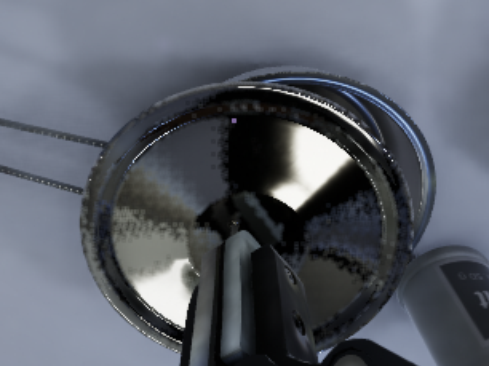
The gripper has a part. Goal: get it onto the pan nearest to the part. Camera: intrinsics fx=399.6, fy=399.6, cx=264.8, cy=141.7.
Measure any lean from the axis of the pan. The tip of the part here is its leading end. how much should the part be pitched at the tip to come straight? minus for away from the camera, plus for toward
+7°
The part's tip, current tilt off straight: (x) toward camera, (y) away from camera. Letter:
y
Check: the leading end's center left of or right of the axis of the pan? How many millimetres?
Left, 11 mm
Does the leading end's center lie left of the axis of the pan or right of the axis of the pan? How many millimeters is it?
Left, 11 mm
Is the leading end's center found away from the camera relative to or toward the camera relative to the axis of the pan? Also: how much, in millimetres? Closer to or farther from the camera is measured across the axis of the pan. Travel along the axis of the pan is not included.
Toward, 4 mm
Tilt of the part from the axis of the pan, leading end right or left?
Right
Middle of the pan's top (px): (289, 214)
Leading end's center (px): (258, 237)
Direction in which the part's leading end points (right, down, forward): [-0.01, -0.36, 0.93]
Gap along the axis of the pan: 13 mm
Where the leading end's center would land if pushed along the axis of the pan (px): (255, 210)
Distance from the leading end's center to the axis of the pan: 12 mm
